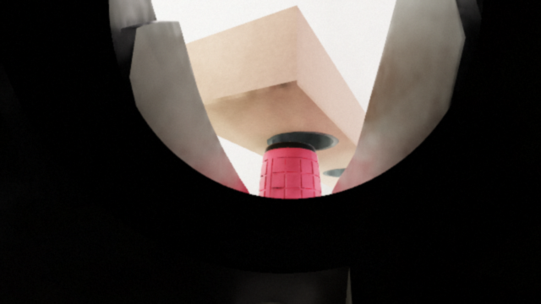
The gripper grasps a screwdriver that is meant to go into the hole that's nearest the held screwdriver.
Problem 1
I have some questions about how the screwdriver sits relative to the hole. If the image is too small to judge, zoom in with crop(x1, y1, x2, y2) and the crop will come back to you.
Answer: crop(180, 80, 350, 250)
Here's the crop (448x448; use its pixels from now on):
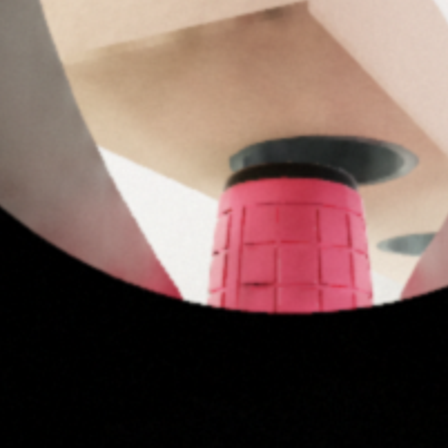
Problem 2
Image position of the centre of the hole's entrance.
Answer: (322, 165)
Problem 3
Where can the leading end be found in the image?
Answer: (290, 173)
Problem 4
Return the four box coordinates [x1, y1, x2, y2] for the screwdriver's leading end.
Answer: [226, 152, 354, 191]
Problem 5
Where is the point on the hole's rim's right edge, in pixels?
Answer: (404, 164)
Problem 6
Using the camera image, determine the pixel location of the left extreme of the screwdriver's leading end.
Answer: (226, 173)
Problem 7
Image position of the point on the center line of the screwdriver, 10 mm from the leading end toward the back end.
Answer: (290, 245)
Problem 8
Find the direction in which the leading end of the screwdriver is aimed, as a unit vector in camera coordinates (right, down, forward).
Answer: [0.02, -0.96, 0.28]
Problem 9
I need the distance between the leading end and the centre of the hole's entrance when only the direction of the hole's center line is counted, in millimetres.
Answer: 2.1 mm
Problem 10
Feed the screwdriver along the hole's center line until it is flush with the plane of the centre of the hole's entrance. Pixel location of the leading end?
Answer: (290, 158)
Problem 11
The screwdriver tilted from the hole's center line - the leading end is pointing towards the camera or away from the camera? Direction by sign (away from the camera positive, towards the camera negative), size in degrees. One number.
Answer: 1.4
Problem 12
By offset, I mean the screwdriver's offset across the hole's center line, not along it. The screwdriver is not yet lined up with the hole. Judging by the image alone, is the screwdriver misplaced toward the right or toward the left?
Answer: Toward the left
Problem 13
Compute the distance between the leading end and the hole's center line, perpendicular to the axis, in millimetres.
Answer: 5.4 mm
